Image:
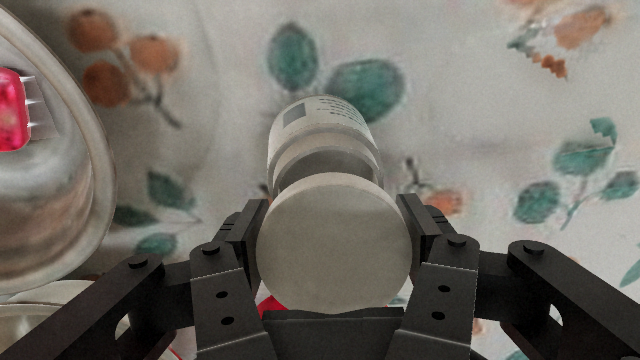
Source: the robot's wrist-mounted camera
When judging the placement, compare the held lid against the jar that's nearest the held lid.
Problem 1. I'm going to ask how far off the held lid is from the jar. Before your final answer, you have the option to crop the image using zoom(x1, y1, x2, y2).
zoom(200, 70, 490, 360)
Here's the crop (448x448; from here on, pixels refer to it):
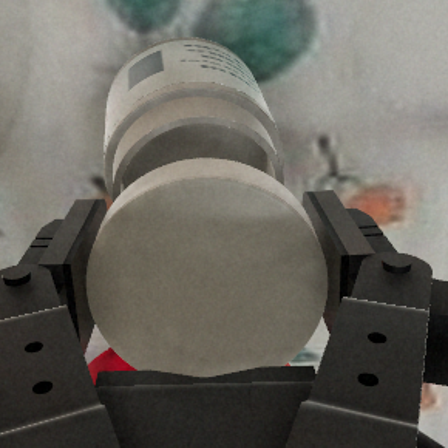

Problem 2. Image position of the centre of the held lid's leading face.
(206, 263)

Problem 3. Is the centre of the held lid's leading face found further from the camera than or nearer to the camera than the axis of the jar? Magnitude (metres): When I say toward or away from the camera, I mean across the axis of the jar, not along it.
Further, 0.0065 m

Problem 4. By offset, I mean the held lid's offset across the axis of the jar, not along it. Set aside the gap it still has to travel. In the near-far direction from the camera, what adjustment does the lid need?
Move it nearer the camera.

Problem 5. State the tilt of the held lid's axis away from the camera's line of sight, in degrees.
28 degrees

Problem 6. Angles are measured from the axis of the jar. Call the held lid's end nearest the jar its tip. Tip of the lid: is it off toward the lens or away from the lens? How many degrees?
Away from the lens, 13°

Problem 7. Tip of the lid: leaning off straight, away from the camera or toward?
Away

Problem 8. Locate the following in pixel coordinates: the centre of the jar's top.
(199, 193)

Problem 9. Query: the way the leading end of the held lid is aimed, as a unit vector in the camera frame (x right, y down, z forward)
[0.03, -0.33, 0.94]

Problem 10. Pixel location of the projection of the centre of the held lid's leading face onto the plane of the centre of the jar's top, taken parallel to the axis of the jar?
(197, 215)

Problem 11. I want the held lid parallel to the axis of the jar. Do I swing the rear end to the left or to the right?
Right

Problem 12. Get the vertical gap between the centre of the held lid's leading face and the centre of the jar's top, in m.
0.0190 m
